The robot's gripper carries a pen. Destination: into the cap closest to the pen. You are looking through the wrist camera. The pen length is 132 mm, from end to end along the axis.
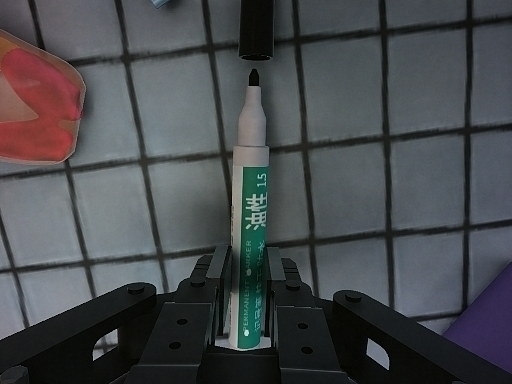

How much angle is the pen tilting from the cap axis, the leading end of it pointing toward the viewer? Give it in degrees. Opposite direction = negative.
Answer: -1
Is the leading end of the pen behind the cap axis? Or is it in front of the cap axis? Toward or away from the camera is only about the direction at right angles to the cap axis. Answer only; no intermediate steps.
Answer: In front
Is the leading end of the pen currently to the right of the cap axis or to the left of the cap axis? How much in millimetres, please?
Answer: Left, 0.5 mm
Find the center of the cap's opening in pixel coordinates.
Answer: (255,58)
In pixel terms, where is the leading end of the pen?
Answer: (254,68)
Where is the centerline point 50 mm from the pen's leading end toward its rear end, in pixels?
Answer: (250,189)
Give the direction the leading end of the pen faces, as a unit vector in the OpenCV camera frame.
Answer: [0.04, -0.98, -0.18]
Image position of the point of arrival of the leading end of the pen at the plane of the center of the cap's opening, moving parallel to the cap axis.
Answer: (254,54)
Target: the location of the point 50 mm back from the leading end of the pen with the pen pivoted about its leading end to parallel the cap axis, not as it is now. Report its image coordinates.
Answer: (251,188)
